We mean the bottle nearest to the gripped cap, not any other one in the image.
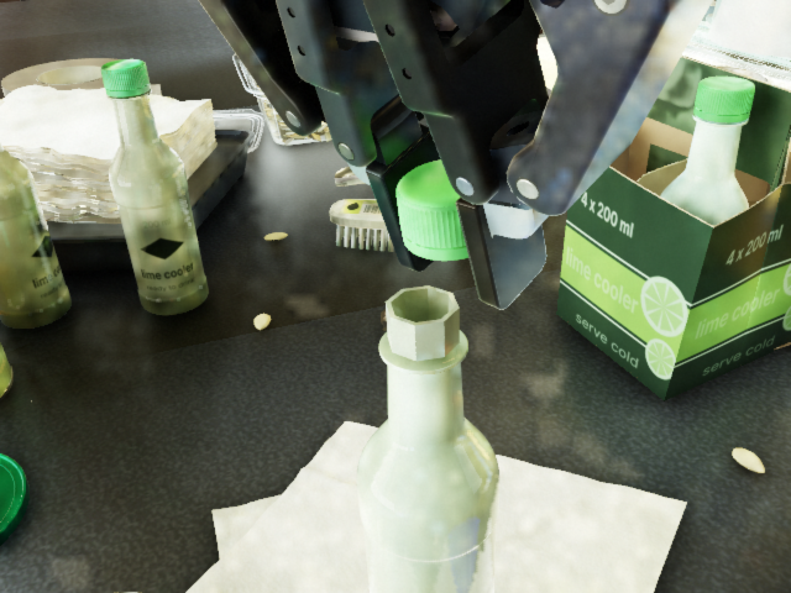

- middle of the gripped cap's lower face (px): [452, 233]
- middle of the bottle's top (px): [421, 304]
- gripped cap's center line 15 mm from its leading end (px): [446, 183]
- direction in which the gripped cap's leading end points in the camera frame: [0.14, 0.79, 0.59]
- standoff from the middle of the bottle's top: 24 mm
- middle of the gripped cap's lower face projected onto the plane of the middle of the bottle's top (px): [451, 307]
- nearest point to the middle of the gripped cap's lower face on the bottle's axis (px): [420, 230]
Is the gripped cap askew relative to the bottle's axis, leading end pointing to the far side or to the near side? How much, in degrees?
far side, 5 degrees
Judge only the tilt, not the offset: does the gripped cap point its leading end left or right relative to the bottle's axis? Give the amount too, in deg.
right, 6 degrees
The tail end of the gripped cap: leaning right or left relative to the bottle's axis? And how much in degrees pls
left, 6 degrees
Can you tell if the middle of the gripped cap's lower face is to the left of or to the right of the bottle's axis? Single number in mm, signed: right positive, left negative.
8
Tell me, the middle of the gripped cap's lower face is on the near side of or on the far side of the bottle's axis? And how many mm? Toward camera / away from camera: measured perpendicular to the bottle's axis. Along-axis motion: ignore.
near side, 2 mm
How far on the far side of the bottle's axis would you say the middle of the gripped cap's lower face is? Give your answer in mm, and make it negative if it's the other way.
-2
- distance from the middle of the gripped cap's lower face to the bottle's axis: 9 mm
